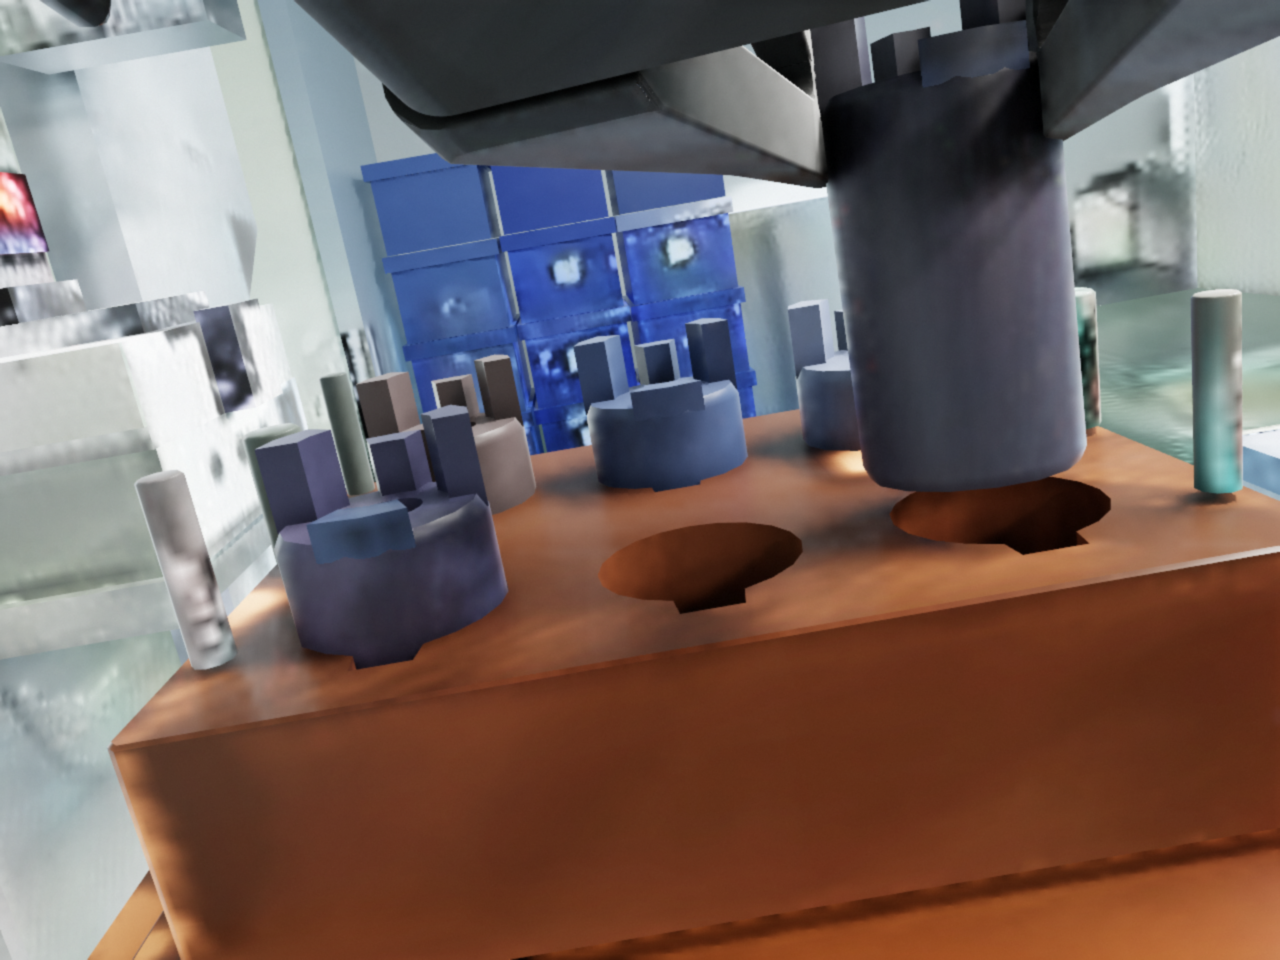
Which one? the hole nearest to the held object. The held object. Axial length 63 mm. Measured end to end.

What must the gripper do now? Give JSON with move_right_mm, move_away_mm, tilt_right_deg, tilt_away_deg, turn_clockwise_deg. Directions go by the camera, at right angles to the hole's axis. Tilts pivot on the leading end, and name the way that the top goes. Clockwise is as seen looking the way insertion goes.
{"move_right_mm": 3.9, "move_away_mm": -1.3, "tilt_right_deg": 1, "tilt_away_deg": -2, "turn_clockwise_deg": 0}
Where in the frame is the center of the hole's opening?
(1005, 510)
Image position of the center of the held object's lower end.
(972, 464)
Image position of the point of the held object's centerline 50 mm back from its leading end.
(932, 91)
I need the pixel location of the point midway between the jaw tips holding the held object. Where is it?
(928, 122)
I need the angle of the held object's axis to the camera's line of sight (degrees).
76°
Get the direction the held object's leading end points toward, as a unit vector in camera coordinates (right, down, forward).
[0.18, 0.96, 0.22]
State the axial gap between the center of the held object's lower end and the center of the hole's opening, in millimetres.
7 mm
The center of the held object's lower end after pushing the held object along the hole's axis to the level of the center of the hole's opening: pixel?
(975, 508)
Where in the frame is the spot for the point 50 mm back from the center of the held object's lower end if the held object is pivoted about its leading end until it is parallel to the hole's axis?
(942, 87)
